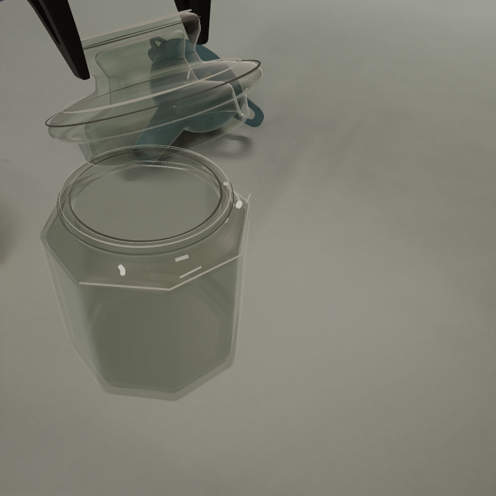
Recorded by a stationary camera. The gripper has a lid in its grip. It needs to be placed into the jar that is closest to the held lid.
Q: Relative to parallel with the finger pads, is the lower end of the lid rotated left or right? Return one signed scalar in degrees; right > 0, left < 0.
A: 0

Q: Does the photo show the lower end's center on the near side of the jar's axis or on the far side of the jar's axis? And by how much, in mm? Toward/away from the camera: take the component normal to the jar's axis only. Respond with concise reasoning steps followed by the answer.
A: Lower end at (168, 137), jar at (146, 191)
Gap along the axis ≈ 49.6 mm
Pushed straight in, it lands at (172, 220)
Its miss has a component of 31.0 px to the near side
Scale that way ≈ 1.16 px/mm
Offset = 31.0 / 1.16 = 26.7 mm
So: 26.7 mm to the near side

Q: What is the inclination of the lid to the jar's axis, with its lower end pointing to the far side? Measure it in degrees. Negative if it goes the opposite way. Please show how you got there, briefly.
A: If it were straight, the lid would be seen about 59° from end-on
It's seen about 78° from end-on
Its rear end leans 78 - 59 = 19° to the far side, so its lower end points to the near side
So: -19

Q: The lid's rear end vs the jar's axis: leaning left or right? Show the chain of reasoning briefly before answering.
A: Lower end at (168, 137)
30 mm back along its center line: (147, 70)
If it were straight, that would be at (164, 74)
The difference has a component of 16.6 px left
At about 2.37 px/mm, that's 16.6 / 2.37 = 7.0 mm
Its rear end leans asin(7.0 / 30) = 13° that way, so its lower end points right
So: left
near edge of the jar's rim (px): (148, 240)
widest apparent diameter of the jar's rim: 152 px
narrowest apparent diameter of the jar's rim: 89 px
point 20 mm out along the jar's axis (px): (143, 160)
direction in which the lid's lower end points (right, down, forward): [0.24, 0.88, 0.42]
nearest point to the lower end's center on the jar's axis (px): (138, 109)
